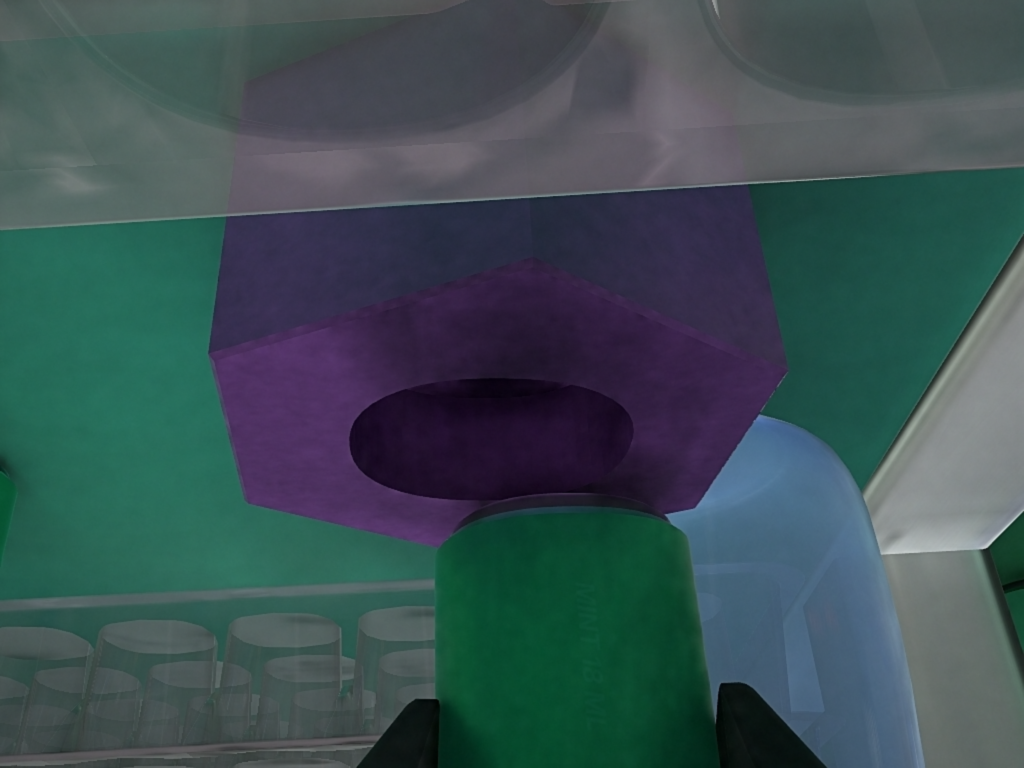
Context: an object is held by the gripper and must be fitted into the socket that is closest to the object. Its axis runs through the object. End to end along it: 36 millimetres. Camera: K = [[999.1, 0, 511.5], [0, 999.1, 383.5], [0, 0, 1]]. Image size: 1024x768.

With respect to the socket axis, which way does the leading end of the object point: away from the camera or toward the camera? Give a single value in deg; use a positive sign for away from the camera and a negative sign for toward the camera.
0
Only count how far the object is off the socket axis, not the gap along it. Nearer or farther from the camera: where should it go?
nearer
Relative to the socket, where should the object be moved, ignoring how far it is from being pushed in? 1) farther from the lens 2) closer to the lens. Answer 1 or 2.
2
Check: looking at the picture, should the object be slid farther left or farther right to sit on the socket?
Farther left
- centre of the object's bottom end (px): (558, 525)
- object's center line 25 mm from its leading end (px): (574, 735)
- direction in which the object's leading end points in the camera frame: [-0.04, -0.86, 0.51]
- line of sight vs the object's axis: 67°
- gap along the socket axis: 4 mm
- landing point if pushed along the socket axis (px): (556, 498)
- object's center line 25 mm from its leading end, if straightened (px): (574, 735)
